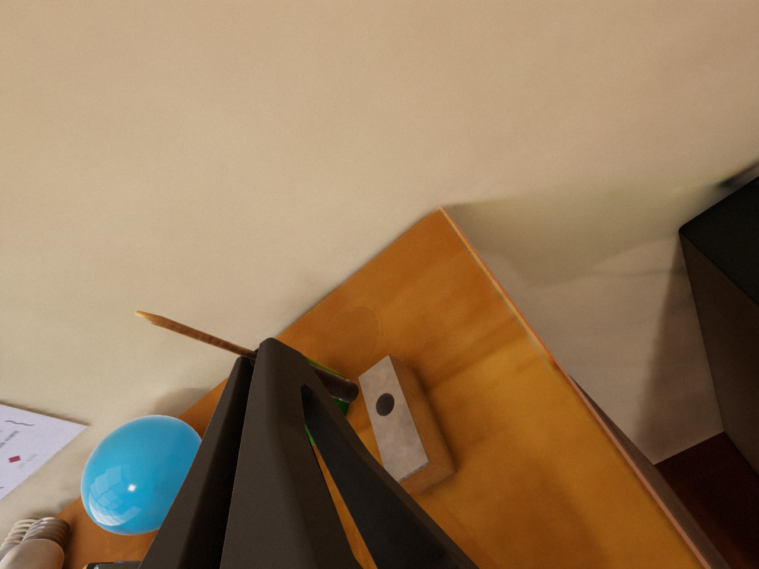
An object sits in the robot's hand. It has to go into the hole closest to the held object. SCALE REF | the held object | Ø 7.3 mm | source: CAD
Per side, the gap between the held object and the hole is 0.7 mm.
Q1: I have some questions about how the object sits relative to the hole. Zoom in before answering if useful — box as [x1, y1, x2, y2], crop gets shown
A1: [280, 330, 400, 450]
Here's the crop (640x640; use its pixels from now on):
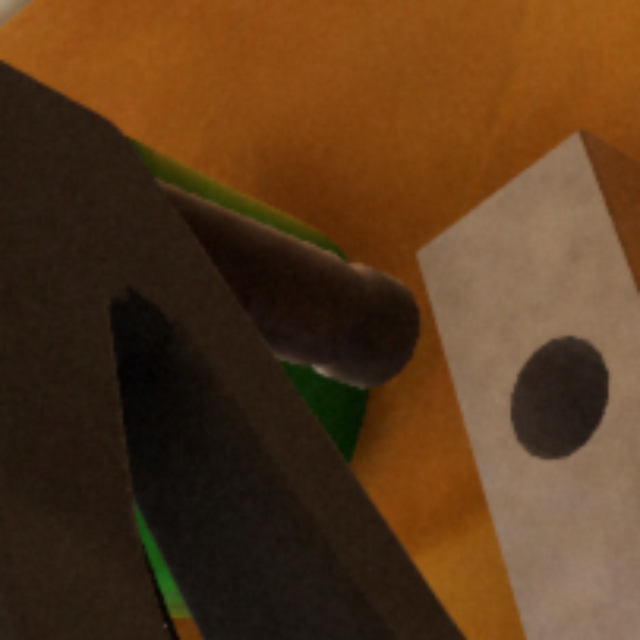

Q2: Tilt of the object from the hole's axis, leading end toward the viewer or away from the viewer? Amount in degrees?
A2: Away, 11.8°

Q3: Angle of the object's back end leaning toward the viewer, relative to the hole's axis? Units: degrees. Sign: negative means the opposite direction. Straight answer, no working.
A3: 11.8
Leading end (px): (377, 332)
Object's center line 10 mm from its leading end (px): (293, 300)
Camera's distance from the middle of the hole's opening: 15.9 cm
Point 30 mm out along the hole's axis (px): (272, 263)
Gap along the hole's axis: 19.1 mm
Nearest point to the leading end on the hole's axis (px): (386, 316)
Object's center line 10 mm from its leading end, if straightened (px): (273, 285)
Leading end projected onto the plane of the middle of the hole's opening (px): (551, 411)
